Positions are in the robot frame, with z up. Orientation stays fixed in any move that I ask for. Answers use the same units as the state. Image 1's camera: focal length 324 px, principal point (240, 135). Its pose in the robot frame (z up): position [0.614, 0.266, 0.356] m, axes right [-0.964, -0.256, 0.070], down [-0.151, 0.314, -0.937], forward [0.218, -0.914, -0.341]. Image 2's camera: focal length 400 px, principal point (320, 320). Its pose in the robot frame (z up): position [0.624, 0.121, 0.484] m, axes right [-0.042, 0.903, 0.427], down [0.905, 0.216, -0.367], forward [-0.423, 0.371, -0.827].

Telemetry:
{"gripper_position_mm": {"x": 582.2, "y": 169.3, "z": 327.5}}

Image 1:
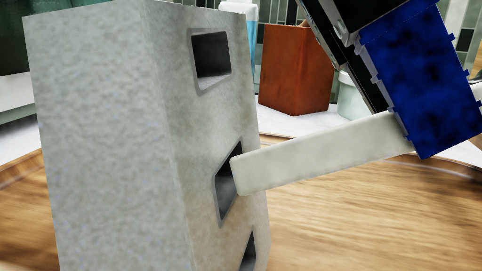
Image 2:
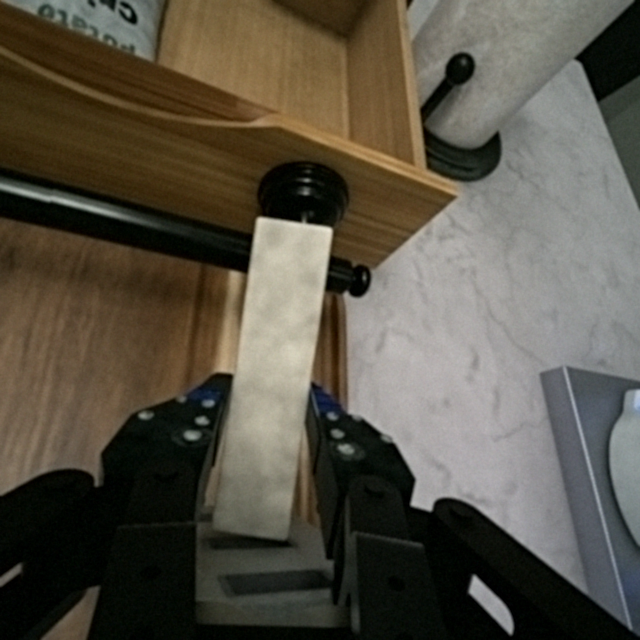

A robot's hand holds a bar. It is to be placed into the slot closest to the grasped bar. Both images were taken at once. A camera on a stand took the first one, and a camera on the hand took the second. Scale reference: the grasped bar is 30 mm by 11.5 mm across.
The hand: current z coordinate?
327.5 mm

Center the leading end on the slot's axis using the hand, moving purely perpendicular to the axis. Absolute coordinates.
{"x": 582.2, "y": 169.6, "z": 327.5}

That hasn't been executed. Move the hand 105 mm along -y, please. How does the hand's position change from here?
{"x": 0.0, "y": -105.0, "z": 0.0}
